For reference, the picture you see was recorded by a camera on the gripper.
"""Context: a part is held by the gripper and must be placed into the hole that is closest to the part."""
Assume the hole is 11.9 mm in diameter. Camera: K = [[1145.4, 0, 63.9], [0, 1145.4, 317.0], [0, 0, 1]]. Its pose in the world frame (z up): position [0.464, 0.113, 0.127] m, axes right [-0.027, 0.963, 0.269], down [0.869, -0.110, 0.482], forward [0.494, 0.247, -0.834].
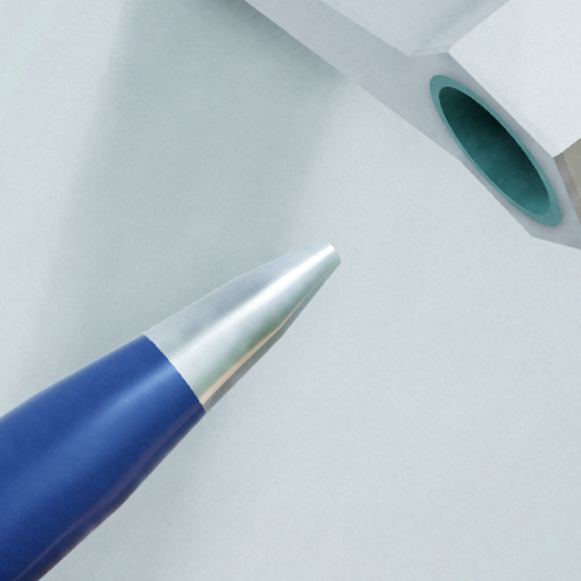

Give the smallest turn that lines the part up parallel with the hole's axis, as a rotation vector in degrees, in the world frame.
[6, 5, 6]

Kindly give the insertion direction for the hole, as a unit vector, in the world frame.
[-0.61, 0.79, 0.00]

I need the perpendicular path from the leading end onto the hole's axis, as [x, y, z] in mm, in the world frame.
[0.9, 0.7, 1.0]

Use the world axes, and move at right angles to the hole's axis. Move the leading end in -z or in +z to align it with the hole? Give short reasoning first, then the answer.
Move down in the image ≈ 1.5 mm, along [0.62, 0.47, 0.63]
Move away from the camera ≈ -0.1 mm, along [0.50, 0.38, -0.78]
z: 1.5 × 0.63 + -0.1 × -0.78 = 1.0 mm
Answer: +z

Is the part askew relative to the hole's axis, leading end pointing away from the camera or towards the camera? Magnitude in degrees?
away, 10°

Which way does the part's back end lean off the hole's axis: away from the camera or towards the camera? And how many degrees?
towards, 10°
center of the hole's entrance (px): [493, 151]
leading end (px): [330, 250]
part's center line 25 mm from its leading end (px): [66, 458]
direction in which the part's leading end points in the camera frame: [0.79, -0.61, 0.07]

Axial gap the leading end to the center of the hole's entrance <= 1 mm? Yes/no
no
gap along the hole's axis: 13.7 mm
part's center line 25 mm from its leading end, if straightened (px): [69, 452]
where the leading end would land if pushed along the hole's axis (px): [479, 135]
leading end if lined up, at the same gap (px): [343, 266]
